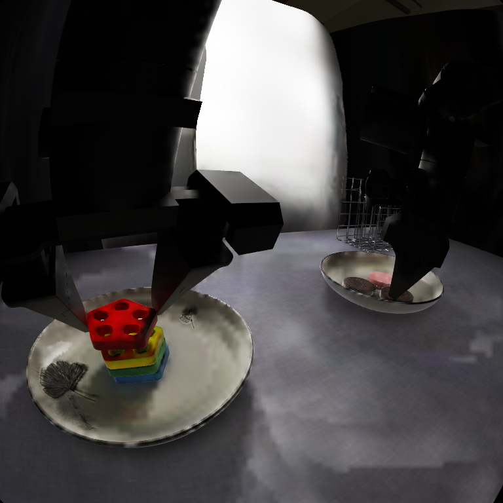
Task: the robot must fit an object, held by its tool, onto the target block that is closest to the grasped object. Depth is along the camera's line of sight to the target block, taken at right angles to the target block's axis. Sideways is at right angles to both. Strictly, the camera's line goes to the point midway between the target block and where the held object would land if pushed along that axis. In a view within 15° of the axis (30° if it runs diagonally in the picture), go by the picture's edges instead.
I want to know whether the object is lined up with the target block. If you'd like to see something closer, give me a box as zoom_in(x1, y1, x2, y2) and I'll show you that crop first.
zoom_in(70, 290, 210, 430)
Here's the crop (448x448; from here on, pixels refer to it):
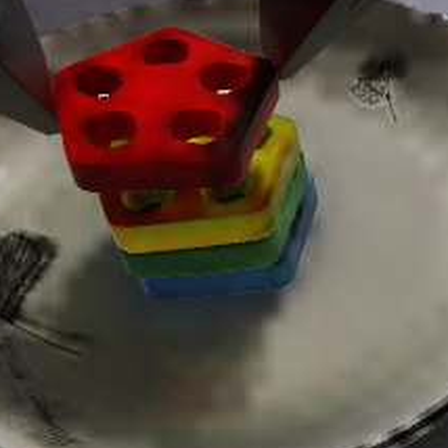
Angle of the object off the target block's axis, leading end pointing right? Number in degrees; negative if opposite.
-2
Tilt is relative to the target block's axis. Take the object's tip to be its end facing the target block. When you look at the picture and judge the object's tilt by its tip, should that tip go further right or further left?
The tip should go further right.
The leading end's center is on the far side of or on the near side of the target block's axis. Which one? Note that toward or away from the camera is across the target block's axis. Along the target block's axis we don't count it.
Near side
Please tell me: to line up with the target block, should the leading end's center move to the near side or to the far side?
Far side
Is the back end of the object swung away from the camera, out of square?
No
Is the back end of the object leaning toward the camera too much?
Yes
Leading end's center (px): (165, 121)
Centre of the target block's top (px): (187, 154)
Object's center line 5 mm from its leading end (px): (161, 103)
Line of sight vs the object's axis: 53°
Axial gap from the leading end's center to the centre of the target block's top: 11.9 mm
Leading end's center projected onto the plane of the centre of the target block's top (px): (177, 163)
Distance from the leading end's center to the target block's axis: 3.8 mm
